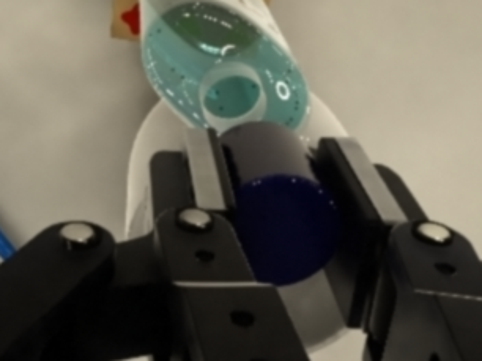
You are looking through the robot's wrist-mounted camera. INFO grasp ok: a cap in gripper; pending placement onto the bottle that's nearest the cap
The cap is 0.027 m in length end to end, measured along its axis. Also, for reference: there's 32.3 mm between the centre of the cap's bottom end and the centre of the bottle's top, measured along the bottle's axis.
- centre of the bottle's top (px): [230, 91]
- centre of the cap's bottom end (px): [255, 171]
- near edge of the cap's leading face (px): [240, 122]
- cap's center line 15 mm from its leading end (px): [267, 205]
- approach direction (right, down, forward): [0.01, -0.45, 0.89]
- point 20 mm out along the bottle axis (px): [241, 123]
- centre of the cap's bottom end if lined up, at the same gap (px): [248, 146]
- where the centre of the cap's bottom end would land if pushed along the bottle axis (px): [237, 112]

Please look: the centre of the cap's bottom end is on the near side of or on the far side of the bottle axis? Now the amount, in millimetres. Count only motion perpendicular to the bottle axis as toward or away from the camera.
6 mm to the far side

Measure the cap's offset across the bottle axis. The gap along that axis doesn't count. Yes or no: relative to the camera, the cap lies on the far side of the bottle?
Yes

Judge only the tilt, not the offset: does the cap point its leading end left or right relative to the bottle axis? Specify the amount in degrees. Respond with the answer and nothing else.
1° left
